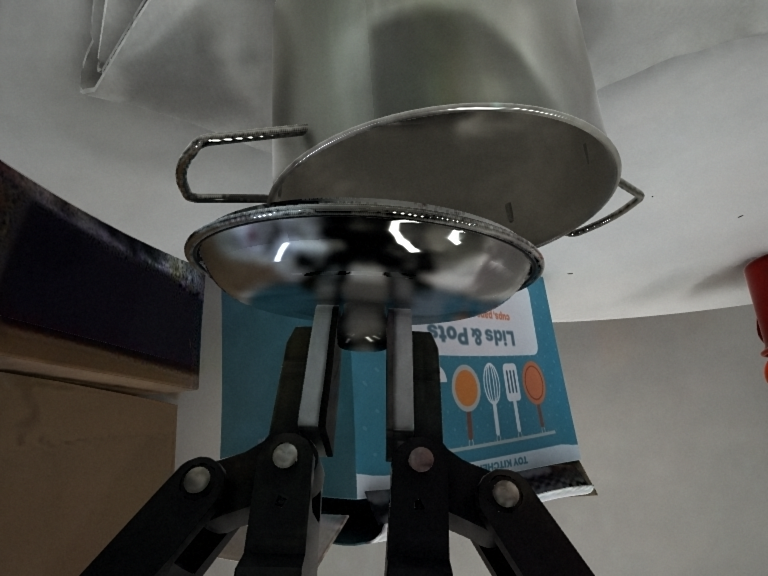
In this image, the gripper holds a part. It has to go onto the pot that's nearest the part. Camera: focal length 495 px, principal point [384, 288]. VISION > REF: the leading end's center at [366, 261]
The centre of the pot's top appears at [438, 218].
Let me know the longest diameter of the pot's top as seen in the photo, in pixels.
358
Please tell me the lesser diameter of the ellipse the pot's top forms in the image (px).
161
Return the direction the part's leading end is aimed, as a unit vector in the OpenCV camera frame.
[0.03, -0.97, 0.23]
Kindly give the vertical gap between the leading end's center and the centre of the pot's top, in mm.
7
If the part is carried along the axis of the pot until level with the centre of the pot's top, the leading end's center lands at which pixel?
[365, 239]
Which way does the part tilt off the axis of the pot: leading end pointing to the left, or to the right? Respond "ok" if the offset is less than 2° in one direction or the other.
right
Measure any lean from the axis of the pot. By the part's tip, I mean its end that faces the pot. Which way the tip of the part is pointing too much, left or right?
It points too much to the right.
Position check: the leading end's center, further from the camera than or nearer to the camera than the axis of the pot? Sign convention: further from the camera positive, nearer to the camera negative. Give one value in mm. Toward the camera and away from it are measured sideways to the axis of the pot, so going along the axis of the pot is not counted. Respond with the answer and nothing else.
10
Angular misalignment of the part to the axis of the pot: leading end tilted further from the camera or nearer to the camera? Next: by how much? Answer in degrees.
4° nearer
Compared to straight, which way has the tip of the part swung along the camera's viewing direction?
Toward the camera
